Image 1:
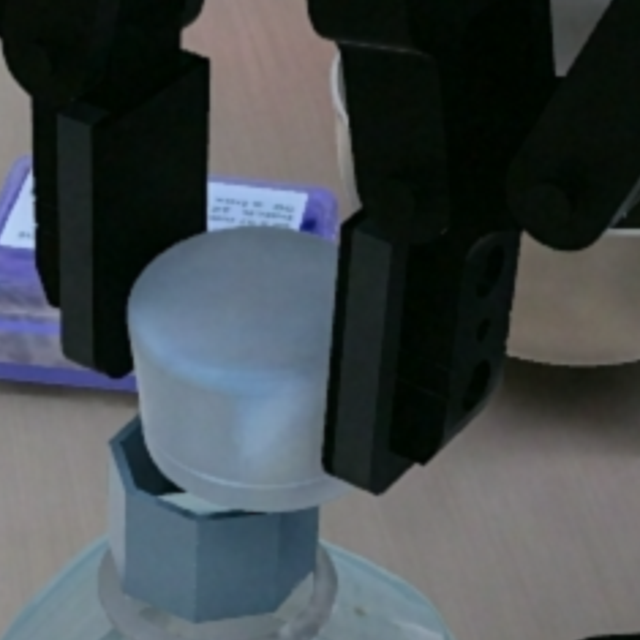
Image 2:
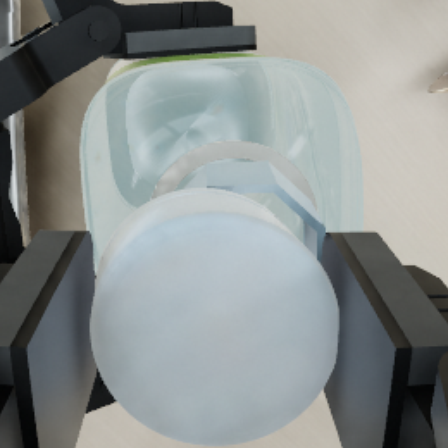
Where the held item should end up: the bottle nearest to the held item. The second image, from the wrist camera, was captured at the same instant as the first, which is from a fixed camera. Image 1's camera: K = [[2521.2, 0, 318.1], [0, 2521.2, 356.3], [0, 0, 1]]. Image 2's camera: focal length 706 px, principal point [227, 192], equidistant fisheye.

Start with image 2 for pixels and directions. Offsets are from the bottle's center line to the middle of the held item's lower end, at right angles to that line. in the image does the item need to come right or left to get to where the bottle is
right

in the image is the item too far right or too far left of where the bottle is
too far left

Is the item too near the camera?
No

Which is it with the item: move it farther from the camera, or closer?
Move it closer to the camera, 1.9 mm.

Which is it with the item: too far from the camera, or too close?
Too far from the camera, 1.9 mm.

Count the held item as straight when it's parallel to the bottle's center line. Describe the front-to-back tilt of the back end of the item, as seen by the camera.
Leaning toward the camera

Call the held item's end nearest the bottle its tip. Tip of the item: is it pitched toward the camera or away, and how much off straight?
Away, 5°

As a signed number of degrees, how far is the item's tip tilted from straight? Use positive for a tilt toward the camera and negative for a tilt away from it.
-5°
